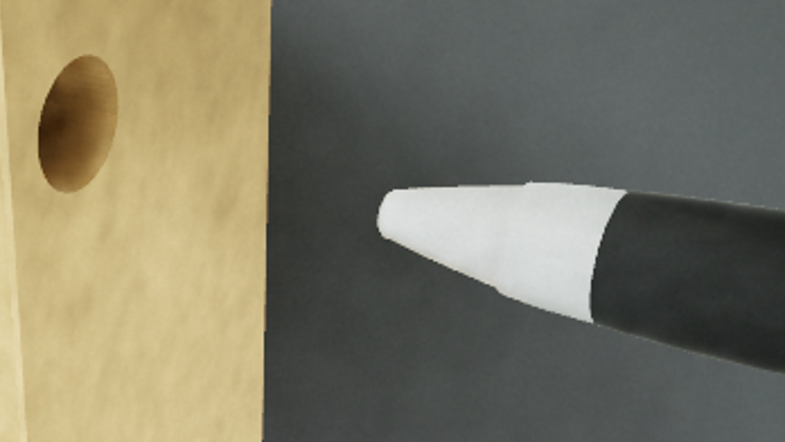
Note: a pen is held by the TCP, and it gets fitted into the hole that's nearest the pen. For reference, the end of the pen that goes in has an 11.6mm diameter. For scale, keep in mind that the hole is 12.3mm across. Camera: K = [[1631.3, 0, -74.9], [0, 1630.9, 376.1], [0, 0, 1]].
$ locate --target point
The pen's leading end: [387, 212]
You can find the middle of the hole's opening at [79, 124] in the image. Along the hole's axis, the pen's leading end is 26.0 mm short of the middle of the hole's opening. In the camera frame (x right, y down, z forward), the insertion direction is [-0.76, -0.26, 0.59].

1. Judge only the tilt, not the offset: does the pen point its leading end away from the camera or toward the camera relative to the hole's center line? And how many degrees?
toward, 1 deg
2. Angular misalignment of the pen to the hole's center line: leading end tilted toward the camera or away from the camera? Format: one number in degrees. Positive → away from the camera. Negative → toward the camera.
-1
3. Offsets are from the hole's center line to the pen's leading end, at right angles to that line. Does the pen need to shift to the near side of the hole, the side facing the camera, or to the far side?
near
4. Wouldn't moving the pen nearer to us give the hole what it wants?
Yes
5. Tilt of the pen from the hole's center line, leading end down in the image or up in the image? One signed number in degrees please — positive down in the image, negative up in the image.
1
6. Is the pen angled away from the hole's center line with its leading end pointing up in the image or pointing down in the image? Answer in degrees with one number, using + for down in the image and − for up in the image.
1
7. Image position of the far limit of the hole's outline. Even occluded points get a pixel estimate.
[115, 133]
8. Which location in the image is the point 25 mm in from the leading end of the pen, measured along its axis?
[702, 275]
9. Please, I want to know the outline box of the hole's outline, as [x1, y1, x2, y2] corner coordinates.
[37, 55, 118, 193]
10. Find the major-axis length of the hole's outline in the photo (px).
141 px
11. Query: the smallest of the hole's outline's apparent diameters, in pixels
77 px
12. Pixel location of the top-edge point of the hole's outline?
[94, 55]
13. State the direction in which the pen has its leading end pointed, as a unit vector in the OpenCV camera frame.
[-0.78, -0.25, 0.58]
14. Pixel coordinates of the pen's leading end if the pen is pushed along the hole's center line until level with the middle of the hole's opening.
[126, 155]
